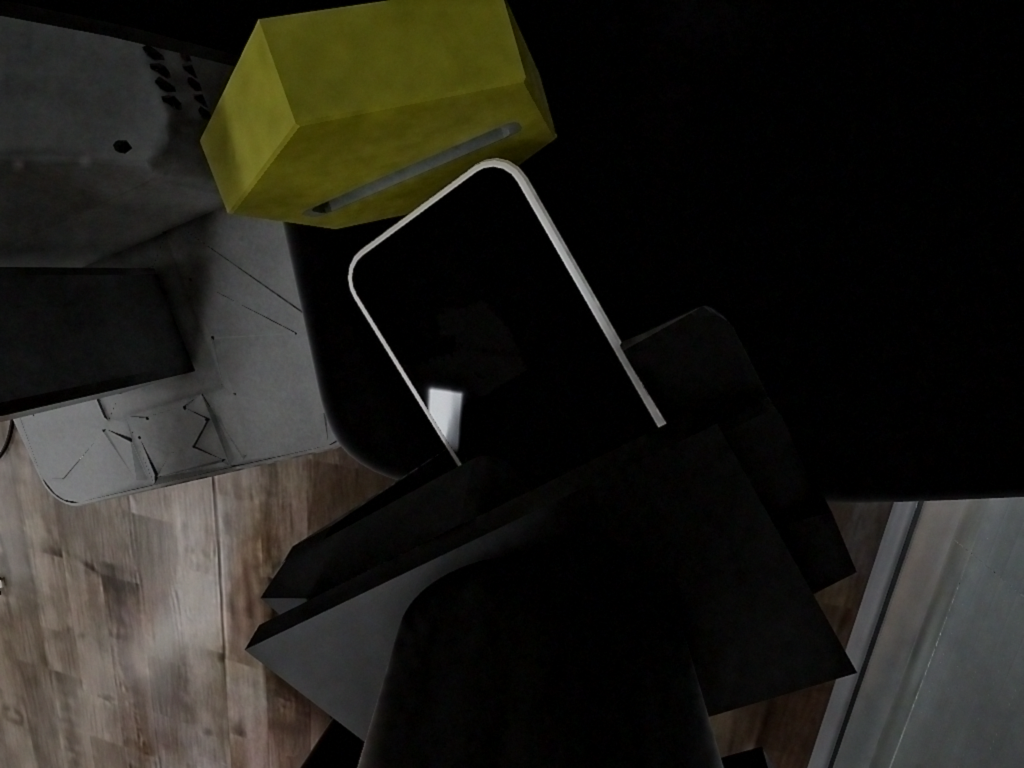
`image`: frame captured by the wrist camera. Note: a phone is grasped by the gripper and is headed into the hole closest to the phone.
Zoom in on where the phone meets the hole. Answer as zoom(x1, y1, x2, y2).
zoom(120, 0, 750, 630)
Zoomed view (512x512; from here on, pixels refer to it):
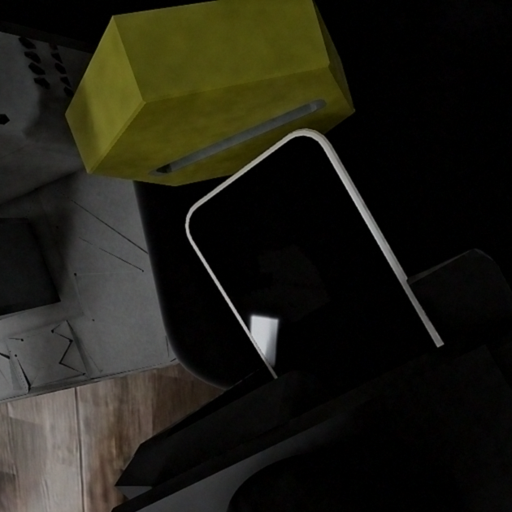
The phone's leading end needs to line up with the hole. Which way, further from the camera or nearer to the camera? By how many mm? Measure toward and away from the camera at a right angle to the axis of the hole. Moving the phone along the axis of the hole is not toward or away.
nearer, 0.3 mm
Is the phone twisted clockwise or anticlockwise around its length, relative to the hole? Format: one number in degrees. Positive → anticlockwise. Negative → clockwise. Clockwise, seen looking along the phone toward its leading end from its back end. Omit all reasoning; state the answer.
-1
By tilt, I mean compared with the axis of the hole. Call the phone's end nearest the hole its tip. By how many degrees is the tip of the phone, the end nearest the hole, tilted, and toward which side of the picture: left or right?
13° to the left
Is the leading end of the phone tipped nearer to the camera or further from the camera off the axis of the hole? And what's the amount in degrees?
further, 5°
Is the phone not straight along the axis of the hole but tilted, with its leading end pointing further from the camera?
yes
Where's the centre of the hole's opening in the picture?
(232, 141)
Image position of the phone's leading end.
(242, 170)
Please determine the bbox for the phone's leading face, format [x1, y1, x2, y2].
[186, 127, 302, 209]
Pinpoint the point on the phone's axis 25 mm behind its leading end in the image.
(271, 218)
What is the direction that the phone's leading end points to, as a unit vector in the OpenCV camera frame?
[-0.51, -0.86, -0.08]
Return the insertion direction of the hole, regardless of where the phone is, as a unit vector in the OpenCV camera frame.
[-0.30, -0.94, -0.15]
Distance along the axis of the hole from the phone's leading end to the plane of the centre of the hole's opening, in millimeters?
13.0 mm
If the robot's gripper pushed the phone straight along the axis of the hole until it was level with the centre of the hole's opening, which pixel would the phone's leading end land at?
(232, 141)
